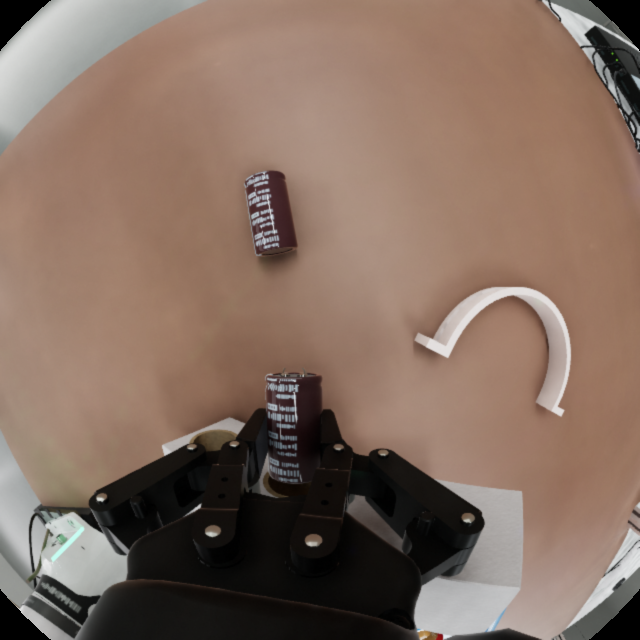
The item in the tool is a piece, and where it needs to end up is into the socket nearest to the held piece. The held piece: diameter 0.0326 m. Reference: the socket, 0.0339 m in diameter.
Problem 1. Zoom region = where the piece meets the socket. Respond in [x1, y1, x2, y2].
[220, 310, 450, 540]
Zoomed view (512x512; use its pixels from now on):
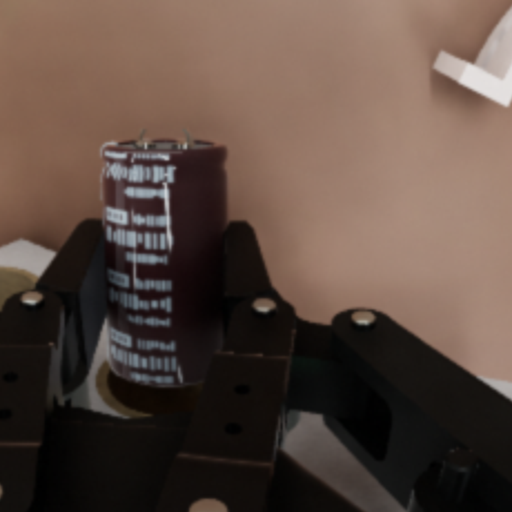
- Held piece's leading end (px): (169, 362)
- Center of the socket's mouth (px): (169, 377)
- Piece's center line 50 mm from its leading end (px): (165, 185)
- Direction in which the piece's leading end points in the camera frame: [0.01, 1.00, -0.10]
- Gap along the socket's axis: 5 mm
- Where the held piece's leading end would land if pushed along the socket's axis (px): (169, 377)
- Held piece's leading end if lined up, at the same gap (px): (168, 362)
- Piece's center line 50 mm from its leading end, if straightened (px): (161, 195)

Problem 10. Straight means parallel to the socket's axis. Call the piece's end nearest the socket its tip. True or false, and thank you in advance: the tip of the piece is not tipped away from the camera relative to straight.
True

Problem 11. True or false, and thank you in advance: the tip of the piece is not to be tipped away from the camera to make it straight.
False

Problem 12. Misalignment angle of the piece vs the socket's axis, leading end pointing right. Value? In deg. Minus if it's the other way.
-1.4

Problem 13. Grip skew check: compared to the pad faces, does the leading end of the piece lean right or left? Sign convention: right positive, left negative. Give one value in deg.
0.1

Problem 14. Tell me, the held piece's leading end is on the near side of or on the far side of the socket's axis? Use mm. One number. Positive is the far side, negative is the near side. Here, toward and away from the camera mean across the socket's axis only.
0
